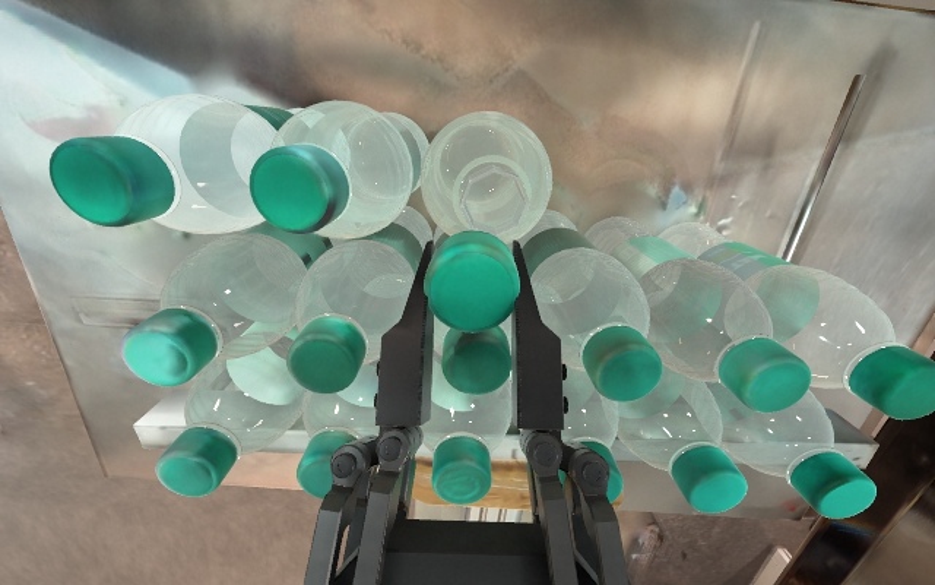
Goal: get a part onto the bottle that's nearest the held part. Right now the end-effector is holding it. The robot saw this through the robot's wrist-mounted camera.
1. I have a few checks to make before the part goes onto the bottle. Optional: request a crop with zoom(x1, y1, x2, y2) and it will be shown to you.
zoom(370, 140, 640, 410)
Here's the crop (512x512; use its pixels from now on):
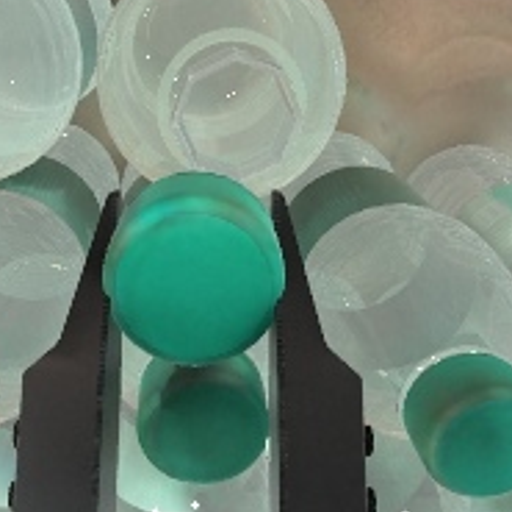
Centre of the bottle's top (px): [237, 122]
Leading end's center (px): [196, 252]
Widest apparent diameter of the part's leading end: 165 px
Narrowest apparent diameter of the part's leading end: 155 px
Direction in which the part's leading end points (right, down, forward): [0.04, -0.39, 0.92]

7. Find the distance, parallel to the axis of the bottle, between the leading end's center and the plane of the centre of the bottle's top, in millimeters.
Hard to tell from nearly end-on: probably 8 to 23 mm. A look from the side would settle it.
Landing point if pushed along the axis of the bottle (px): [194, 229]
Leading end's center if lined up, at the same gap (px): [243, 136]

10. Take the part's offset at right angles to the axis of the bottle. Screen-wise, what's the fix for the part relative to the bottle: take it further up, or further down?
Take it further up on the screen.

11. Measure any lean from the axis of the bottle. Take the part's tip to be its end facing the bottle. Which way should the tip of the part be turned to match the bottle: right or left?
Left

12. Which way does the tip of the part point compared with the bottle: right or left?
Right

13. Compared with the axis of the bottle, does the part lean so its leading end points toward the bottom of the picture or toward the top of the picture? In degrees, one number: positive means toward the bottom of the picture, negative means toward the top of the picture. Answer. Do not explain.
0
